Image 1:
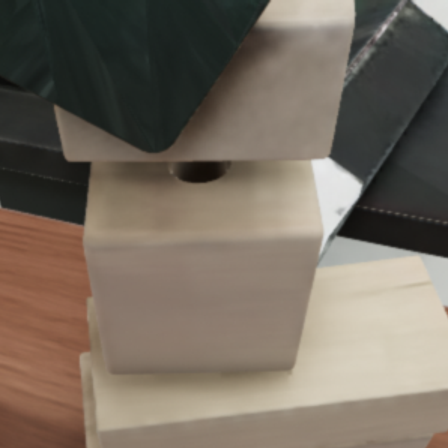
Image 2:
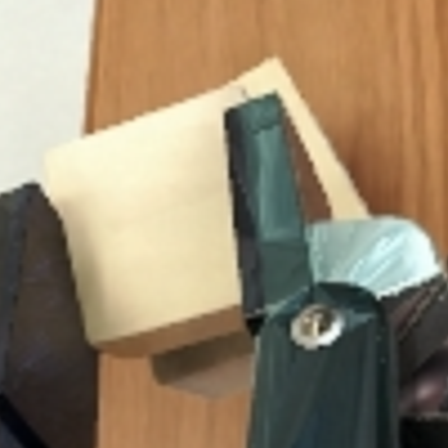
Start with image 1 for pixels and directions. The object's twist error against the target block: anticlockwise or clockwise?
The twist error is clockwise.

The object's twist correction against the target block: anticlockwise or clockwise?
The twist correction is anticlockwise.
